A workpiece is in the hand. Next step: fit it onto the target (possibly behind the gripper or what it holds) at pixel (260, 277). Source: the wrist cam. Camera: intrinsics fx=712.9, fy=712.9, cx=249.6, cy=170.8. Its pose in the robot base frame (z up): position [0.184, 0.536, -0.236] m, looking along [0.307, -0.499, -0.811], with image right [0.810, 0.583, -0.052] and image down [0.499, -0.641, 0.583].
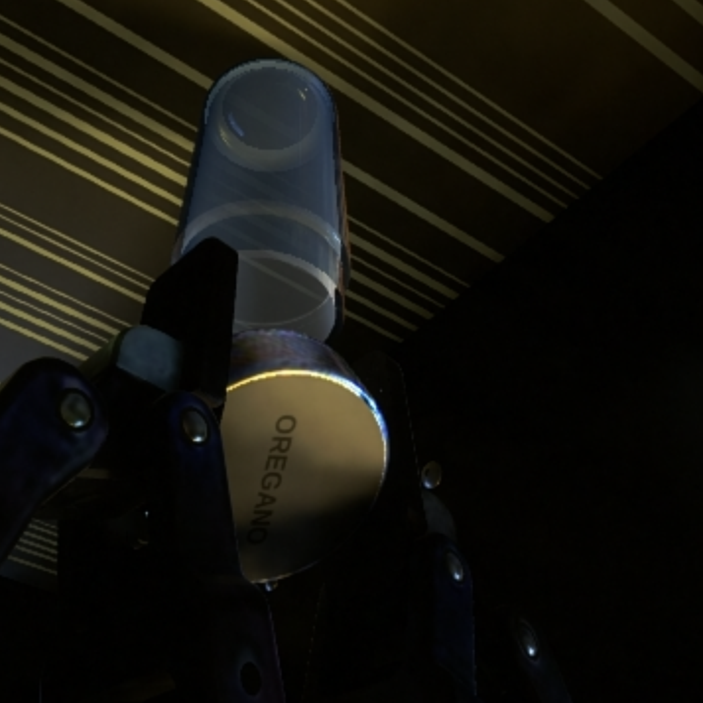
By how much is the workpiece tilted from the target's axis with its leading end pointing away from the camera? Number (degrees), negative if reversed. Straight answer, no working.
21
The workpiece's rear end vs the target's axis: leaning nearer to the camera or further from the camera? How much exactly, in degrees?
nearer, 21°
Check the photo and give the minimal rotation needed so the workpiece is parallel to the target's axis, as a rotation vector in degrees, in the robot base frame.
[27, -3, 0]
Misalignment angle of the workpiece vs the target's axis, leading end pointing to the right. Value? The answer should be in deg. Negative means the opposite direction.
-17
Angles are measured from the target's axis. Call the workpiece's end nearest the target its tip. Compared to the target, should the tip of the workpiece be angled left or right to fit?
Right.
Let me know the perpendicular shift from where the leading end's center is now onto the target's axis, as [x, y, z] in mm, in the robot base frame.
[-0.4, -0.3, 0.0]
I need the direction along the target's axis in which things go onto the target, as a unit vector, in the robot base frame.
[0.00, 0.00, -1.00]
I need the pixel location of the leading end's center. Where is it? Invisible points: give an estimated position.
(253, 433)
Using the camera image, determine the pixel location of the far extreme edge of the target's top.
(256, 337)
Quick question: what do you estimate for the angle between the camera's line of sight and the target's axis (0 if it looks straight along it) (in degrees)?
44°
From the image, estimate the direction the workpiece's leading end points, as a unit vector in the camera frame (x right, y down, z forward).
[-0.26, -0.26, 0.93]
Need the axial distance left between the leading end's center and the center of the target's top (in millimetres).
42.2 mm
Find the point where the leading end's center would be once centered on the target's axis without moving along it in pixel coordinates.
(251, 432)
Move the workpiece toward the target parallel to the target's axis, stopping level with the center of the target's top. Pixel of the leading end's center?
(262, 277)
